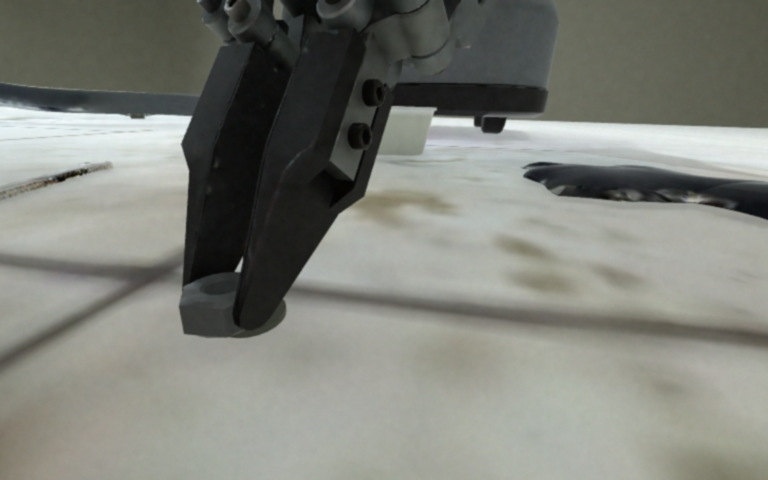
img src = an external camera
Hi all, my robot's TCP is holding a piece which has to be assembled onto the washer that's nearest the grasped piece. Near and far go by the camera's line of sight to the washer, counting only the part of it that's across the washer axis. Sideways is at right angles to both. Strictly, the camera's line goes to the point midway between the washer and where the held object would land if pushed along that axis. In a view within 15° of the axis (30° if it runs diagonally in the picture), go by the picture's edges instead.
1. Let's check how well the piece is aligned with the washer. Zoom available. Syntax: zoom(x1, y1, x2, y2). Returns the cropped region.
zoom(90, 180, 300, 390)
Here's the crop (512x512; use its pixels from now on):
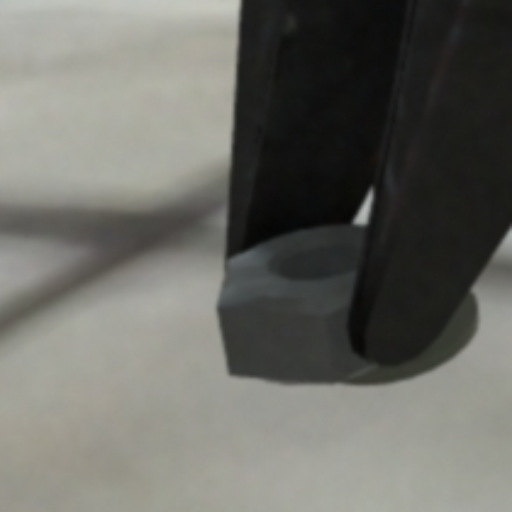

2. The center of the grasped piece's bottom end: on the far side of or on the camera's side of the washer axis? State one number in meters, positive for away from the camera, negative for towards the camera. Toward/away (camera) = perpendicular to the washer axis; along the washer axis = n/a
-0.004

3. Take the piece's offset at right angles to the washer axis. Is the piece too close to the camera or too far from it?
Too close

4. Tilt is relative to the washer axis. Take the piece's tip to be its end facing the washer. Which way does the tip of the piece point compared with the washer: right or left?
Left

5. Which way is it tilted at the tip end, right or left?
left

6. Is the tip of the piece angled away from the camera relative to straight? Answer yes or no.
no
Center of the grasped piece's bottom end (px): [334, 338]
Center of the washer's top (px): [391, 314]
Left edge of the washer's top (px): [298, 336]
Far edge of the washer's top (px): [382, 274]
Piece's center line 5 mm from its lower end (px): [327, 288]
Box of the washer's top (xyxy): [298, 271, 476, 367]
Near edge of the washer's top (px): [402, 362]
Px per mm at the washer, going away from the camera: 5.6
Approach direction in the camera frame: [-0.03, 0.92, 0.38]
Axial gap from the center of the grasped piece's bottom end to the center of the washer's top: 0.001 m
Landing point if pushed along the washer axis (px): [336, 350]
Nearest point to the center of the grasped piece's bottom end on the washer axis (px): [389, 302]
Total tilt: 4.1 deg
